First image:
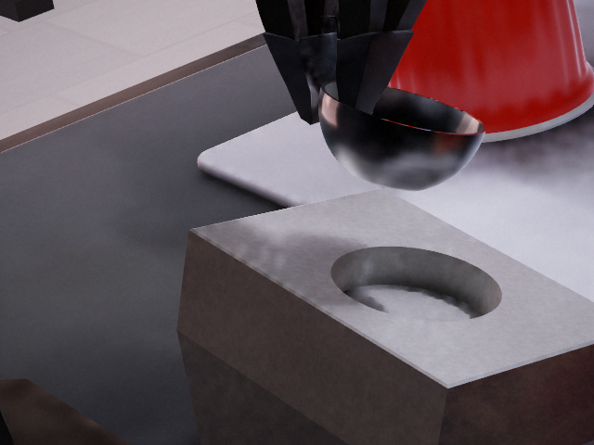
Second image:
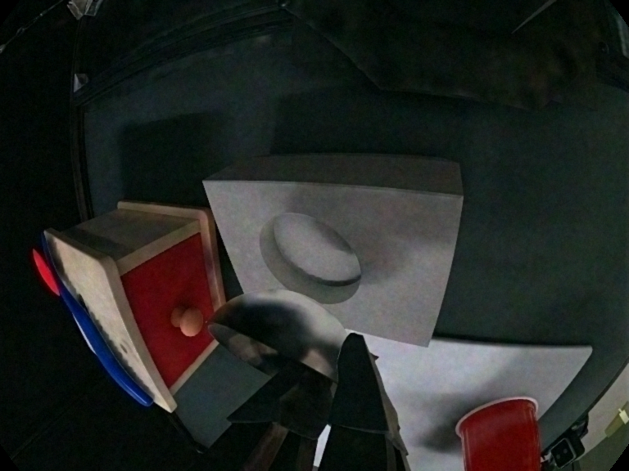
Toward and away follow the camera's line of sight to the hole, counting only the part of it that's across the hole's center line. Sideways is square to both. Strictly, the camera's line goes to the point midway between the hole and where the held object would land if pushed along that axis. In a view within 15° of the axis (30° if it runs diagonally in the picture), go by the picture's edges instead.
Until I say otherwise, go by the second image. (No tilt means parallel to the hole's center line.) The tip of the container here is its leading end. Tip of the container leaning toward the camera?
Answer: Yes
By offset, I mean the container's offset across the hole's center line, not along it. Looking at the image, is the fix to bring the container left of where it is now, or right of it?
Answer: The fix is to bring it left.
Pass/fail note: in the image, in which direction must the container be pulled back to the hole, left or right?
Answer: Left
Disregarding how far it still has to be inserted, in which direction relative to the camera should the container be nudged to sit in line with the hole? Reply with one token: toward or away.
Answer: away
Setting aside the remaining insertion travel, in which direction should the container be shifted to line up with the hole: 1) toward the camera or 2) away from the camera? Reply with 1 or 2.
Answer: 2
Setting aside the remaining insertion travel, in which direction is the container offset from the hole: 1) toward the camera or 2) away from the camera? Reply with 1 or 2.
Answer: 1
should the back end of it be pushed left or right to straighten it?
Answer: left
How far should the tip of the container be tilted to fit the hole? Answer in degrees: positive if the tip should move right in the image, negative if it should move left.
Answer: +6°
